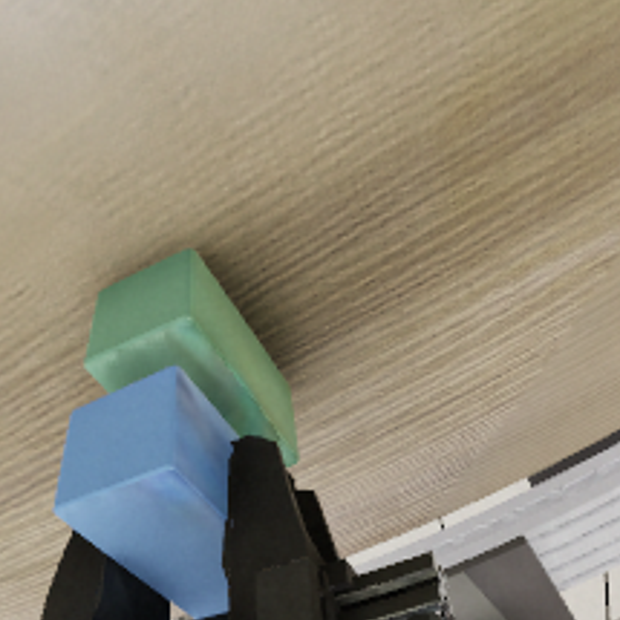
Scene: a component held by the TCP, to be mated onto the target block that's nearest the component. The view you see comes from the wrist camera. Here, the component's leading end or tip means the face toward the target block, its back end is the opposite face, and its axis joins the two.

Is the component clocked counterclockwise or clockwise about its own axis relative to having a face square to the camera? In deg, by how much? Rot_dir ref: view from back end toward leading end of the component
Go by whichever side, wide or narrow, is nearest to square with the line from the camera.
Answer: counterclockwise, 31.8 deg

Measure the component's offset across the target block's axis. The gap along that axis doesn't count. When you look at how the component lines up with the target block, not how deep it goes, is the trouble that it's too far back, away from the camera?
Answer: Yes

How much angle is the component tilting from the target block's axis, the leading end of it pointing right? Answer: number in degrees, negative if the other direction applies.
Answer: -0.2

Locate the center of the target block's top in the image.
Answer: (198, 419)

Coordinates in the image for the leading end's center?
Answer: (194, 463)

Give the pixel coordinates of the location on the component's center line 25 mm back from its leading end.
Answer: (193, 553)

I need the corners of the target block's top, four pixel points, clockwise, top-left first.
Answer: (77, 367), (182, 313), (304, 462), (210, 498)

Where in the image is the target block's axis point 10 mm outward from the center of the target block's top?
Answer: (198, 450)

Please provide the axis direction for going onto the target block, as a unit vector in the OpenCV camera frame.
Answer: [0.05, -0.65, 0.76]

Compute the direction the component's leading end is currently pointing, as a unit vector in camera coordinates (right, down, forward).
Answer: [0.04, -0.65, 0.76]

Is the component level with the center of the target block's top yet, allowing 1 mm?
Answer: no

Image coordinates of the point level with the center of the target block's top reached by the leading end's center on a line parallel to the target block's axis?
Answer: (195, 430)

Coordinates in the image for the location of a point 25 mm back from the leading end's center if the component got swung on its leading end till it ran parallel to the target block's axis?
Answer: (193, 552)

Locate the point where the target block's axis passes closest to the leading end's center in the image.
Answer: (198, 453)
